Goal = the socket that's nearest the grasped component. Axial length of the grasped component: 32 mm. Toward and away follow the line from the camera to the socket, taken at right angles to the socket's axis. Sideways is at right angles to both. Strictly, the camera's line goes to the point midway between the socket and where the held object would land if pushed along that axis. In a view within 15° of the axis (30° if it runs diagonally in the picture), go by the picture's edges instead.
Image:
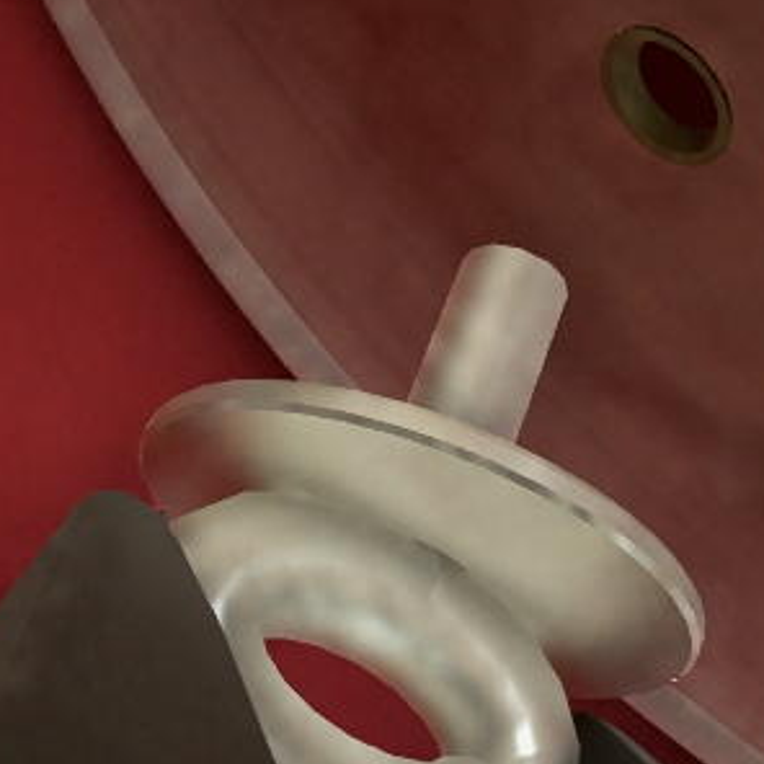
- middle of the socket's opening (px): (661, 99)
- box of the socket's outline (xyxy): [611, 44, 714, 153]
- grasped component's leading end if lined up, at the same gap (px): (539, 203)
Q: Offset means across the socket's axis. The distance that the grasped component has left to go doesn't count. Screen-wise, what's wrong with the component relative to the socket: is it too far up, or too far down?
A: It's too far down on the screen.
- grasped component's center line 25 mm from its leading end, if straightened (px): (145, 596)
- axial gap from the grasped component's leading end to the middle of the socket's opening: 9.2 mm
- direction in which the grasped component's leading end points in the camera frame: [0.36, -0.81, 0.45]
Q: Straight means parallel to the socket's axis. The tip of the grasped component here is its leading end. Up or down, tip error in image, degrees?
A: Up 24.1°
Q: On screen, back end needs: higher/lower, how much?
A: Higher, 24.1°
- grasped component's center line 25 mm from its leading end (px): (343, 733)
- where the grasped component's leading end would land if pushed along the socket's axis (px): (630, 178)
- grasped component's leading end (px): (514, 277)
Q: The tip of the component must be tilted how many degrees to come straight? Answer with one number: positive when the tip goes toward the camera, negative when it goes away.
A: +5.8°
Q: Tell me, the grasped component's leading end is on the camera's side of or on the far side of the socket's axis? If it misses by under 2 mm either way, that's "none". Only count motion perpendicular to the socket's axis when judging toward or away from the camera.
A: far side
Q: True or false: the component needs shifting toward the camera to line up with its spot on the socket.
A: True
